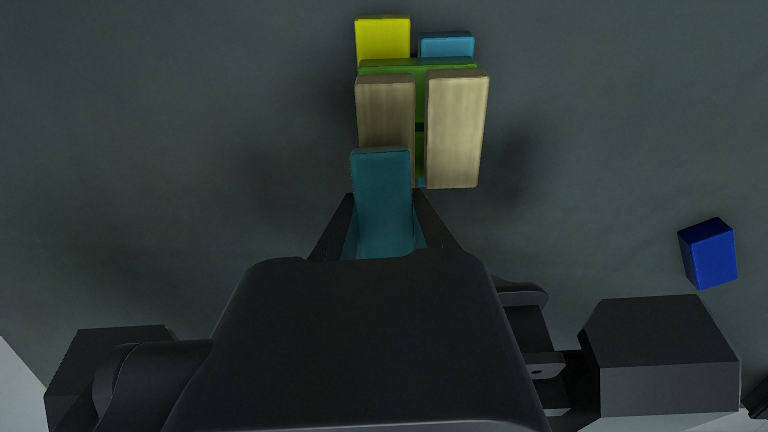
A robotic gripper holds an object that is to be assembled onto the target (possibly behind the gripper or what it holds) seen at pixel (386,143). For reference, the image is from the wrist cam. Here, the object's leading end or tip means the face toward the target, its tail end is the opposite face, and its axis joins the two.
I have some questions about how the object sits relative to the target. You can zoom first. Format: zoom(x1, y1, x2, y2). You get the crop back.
zoom(250, 60, 550, 360)
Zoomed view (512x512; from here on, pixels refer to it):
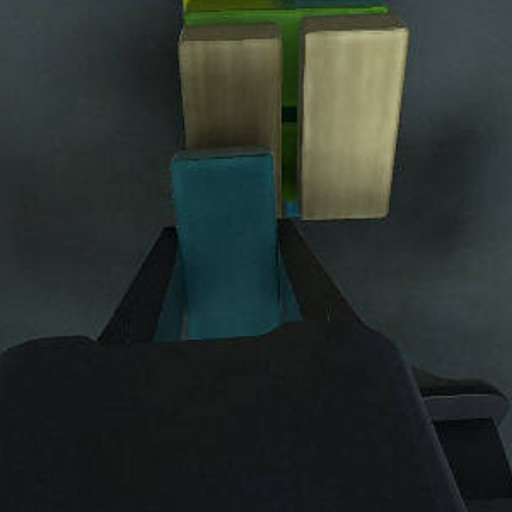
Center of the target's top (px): (233, 142)
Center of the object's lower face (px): (229, 242)
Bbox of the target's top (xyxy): [175, 37, 282, 228]
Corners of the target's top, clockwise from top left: (175, 42), (282, 37), (281, 225), (193, 228)
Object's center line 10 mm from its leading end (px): (229, 254)
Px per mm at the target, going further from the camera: 3.3
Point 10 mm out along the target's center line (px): (233, 159)
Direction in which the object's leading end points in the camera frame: [0.01, -0.36, 0.93]
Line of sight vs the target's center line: 26 degrees
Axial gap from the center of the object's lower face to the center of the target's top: 9.4 mm
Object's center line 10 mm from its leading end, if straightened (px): (229, 262)
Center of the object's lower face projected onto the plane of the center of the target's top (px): (230, 224)

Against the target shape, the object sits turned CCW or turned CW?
CCW

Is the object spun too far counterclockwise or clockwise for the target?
Counterclockwise

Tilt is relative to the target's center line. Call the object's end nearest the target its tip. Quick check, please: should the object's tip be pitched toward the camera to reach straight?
Yes

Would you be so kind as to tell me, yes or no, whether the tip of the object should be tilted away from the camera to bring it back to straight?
No

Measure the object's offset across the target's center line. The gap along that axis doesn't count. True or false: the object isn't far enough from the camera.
False
